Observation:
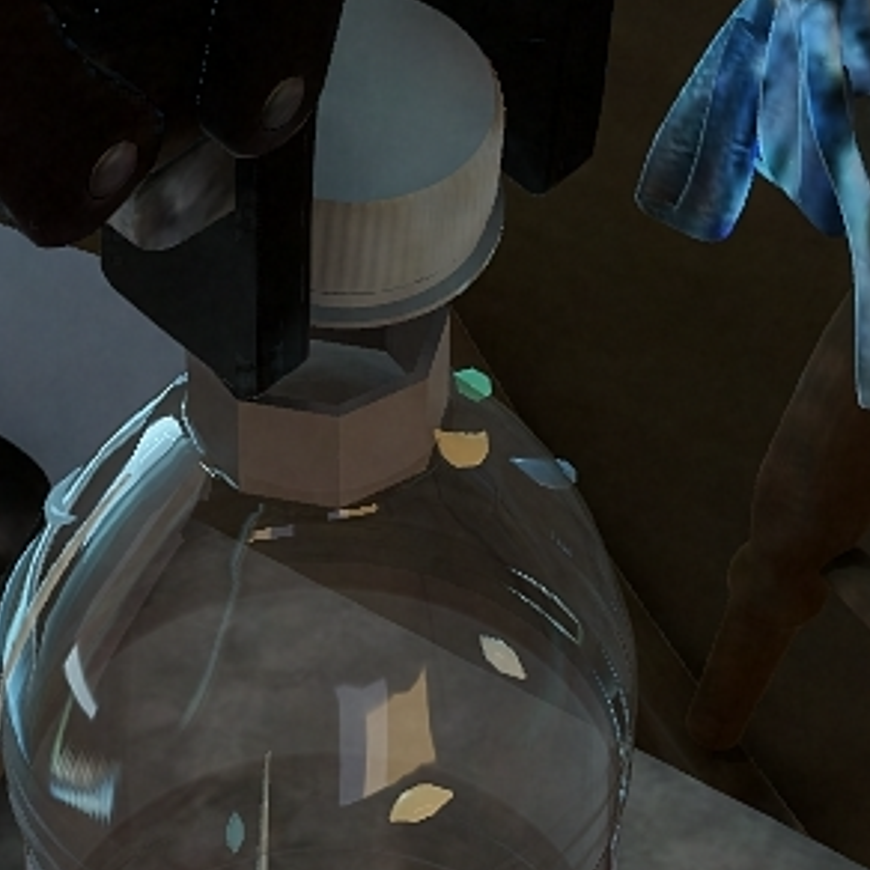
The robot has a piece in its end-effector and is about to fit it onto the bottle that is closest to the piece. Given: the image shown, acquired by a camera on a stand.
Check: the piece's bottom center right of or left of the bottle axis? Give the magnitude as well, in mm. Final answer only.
2.2 mm right

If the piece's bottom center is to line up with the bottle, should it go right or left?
left

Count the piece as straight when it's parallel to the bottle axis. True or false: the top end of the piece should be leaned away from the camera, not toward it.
True

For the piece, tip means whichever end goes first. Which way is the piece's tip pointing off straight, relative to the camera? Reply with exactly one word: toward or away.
away

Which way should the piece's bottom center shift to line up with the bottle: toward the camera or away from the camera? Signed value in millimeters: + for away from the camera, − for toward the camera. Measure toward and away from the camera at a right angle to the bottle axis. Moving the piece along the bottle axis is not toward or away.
-11.1

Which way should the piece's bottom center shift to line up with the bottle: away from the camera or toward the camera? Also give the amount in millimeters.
11.1 mm toward

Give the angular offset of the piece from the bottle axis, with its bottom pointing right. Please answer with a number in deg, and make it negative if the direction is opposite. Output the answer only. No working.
-3

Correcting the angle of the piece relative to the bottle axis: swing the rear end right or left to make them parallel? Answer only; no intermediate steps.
left

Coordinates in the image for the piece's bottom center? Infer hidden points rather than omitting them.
[341, 203]

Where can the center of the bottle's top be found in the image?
[318, 324]

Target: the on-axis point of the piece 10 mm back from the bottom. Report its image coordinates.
[346, 132]

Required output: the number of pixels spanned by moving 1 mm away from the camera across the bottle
7.4

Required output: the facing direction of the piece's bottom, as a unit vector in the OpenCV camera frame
[-0.09, 0.66, 0.74]

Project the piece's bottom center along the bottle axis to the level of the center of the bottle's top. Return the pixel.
[341, 244]

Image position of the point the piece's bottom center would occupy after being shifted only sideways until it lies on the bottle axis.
[318, 283]

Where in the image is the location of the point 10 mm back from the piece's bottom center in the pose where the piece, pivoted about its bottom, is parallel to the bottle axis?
[340, 121]
